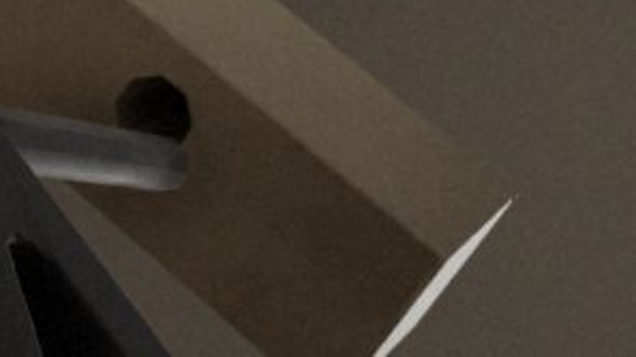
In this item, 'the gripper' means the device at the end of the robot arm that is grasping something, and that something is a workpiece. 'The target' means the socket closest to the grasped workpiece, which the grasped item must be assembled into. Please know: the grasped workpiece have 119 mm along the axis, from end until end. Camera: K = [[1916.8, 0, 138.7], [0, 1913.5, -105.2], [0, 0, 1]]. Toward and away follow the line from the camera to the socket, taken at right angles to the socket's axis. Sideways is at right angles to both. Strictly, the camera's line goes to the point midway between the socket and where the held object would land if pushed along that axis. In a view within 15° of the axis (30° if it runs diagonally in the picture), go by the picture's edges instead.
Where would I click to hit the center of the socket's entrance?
(152, 116)
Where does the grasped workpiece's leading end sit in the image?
(167, 164)
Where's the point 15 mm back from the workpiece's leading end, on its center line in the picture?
(101, 154)
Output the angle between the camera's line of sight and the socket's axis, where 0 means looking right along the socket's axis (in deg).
25
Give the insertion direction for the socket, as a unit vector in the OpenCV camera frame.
[0.40, -0.06, 0.92]
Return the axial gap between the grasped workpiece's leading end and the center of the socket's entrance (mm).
11.6
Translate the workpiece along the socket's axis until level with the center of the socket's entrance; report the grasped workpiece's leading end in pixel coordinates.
(209, 143)
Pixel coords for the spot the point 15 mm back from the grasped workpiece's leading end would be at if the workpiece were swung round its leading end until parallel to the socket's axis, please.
(104, 196)
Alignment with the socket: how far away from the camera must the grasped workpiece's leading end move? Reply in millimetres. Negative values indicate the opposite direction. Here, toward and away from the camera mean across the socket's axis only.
+4.6
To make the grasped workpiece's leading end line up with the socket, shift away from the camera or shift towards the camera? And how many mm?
4.6 mm away
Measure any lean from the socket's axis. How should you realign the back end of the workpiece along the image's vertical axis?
Tilt it down
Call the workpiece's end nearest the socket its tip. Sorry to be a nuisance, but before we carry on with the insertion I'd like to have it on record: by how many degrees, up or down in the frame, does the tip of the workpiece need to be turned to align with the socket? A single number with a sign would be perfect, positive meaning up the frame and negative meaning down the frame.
+14°
